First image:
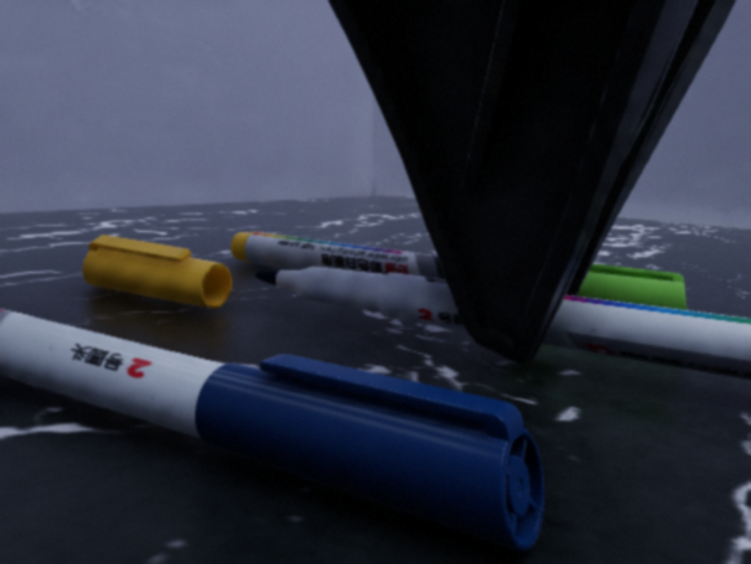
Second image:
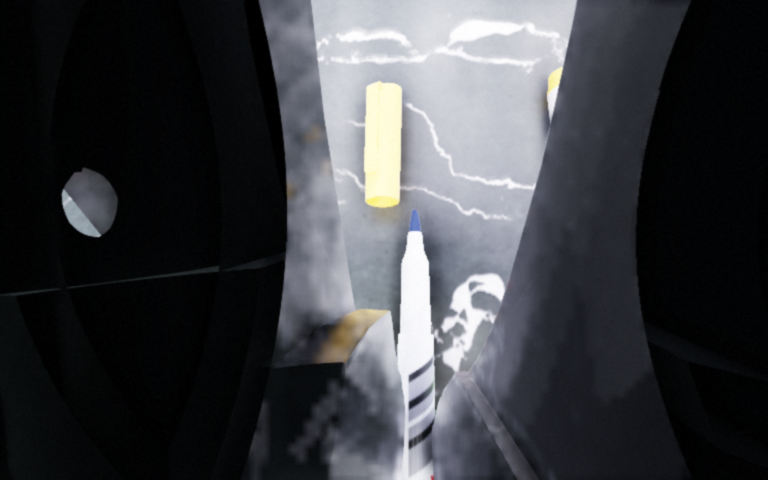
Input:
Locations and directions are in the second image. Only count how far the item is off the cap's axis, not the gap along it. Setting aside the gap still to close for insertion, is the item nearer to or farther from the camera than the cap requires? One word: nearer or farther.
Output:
nearer
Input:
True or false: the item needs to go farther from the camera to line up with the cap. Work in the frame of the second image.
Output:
True
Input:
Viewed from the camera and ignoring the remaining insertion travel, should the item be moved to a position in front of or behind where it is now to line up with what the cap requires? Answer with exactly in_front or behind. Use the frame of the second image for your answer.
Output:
behind
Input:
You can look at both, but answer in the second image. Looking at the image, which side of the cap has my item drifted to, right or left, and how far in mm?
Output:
Right, 10.2 mm
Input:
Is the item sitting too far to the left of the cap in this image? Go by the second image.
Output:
No
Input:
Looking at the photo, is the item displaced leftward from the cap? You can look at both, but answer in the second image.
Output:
No
